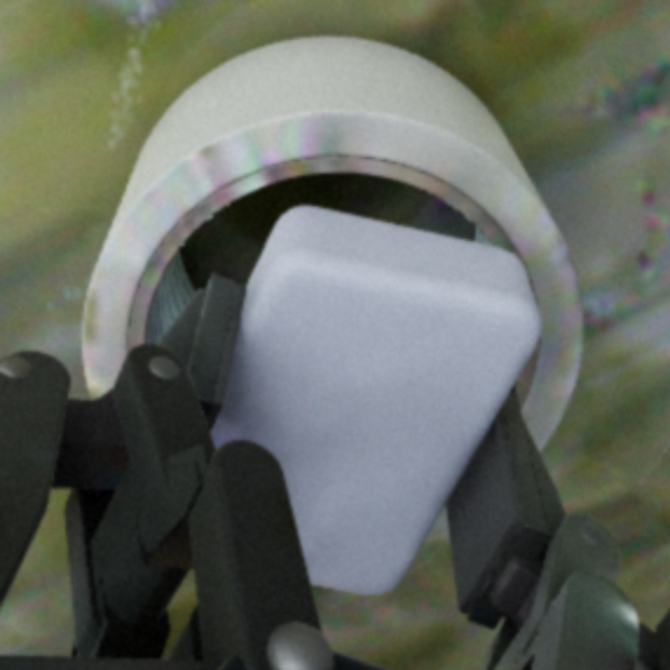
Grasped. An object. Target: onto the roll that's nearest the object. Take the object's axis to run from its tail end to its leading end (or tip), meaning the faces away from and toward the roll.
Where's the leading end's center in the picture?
(341, 365)
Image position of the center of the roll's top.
(336, 349)
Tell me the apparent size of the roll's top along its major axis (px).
504
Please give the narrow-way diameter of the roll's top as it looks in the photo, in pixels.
442
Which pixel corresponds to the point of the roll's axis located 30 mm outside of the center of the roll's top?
(343, 446)
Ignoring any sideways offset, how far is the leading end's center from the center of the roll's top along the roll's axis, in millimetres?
5 mm
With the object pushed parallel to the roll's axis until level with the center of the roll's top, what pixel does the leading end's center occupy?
(340, 351)
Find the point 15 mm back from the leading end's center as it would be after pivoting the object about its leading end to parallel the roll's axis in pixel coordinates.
(345, 412)
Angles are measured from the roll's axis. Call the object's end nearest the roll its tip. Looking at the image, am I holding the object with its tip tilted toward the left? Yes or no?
No
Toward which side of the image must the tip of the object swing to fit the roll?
Left
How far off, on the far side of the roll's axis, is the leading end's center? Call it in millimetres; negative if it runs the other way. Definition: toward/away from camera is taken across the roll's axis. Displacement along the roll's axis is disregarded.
1
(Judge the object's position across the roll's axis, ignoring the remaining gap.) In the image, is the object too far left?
No
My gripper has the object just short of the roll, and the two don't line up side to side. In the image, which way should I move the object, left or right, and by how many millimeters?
Left, 1 mm
